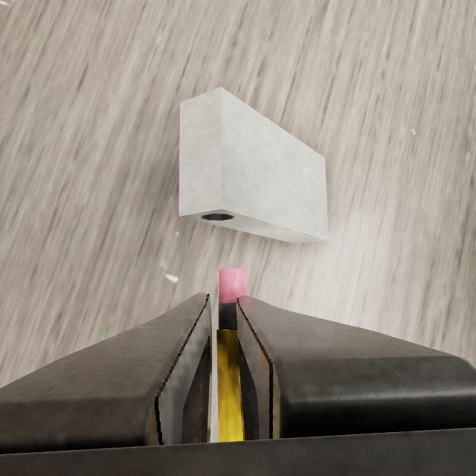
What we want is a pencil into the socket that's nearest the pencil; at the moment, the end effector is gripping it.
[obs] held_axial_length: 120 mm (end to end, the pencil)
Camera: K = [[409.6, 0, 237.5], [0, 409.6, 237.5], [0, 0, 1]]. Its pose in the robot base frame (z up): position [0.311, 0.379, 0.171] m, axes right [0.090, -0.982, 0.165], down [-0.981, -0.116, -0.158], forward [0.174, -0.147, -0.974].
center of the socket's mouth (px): (217, 217)
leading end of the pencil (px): (231, 269)
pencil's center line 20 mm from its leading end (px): (233, 344)
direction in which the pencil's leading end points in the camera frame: [-0.03, -0.98, 0.17]
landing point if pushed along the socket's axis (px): (231, 211)
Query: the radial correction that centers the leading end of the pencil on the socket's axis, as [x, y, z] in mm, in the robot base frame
[-0.3, 2.8, -8.5]
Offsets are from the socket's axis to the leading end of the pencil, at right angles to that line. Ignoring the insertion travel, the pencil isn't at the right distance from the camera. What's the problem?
It's too close to the camera.
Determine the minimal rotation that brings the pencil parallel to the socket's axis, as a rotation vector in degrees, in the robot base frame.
[0, -1, -1]
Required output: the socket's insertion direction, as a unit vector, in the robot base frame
[0.99, 0.10, 0.00]
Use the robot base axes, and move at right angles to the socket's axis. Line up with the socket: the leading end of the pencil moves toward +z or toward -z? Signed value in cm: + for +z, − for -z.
-0.85
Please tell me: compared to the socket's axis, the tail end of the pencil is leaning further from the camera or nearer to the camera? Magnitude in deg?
nearer, 0.8 deg
